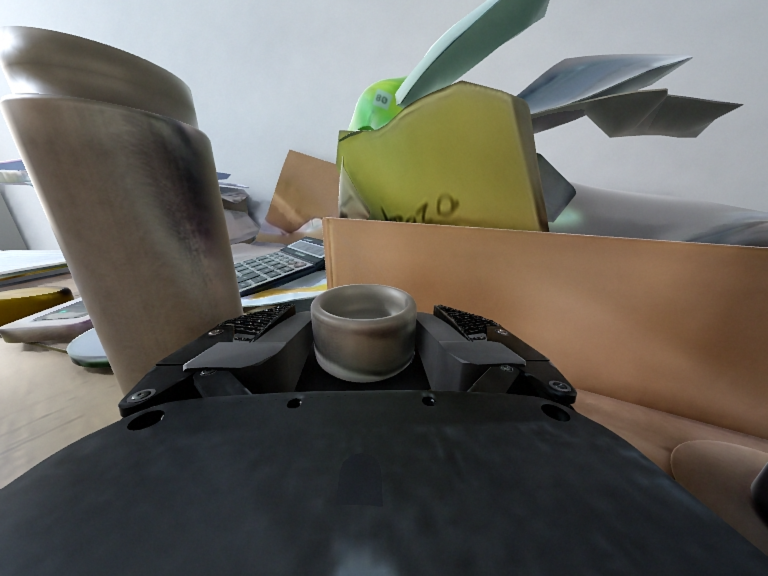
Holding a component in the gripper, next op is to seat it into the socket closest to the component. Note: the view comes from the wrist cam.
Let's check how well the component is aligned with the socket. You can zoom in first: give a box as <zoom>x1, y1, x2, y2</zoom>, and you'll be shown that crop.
<zoom>270, 230, 460, 420</zoom>
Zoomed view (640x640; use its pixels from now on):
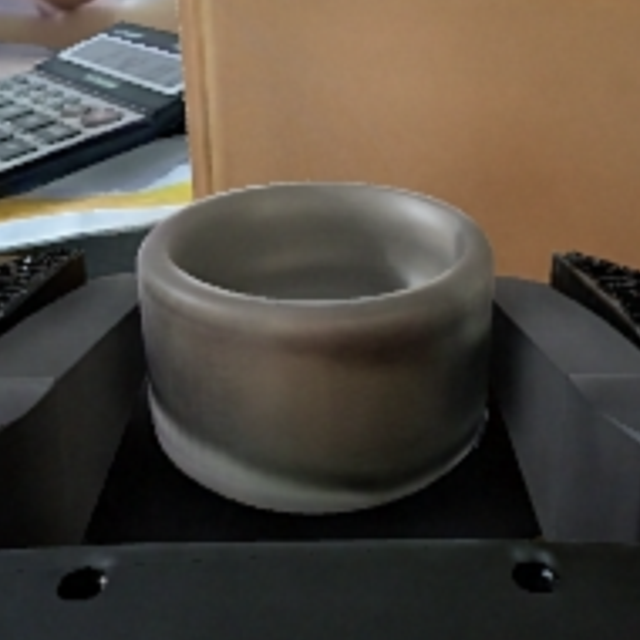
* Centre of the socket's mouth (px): (326,400)
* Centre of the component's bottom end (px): (321,408)
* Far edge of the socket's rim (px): (325,324)
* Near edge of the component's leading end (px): (321,520)
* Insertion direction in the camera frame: [-0.02, 0.95, 0.32]
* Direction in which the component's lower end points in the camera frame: [-0.02, 0.94, 0.33]
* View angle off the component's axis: 56 degrees
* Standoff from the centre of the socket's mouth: 1.5 mm
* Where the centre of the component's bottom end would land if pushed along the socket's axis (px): (321,415)
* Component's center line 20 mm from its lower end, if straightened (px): (320,314)
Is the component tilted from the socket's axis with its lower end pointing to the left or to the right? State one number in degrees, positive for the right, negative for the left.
0
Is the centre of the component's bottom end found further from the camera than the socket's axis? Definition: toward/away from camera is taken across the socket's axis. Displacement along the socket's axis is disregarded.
No
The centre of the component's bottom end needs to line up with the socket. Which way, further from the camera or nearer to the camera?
Further
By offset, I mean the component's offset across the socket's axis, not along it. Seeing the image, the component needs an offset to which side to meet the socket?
The right
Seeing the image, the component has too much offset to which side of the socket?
The left
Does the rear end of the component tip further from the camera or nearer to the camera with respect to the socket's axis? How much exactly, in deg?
0 degrees
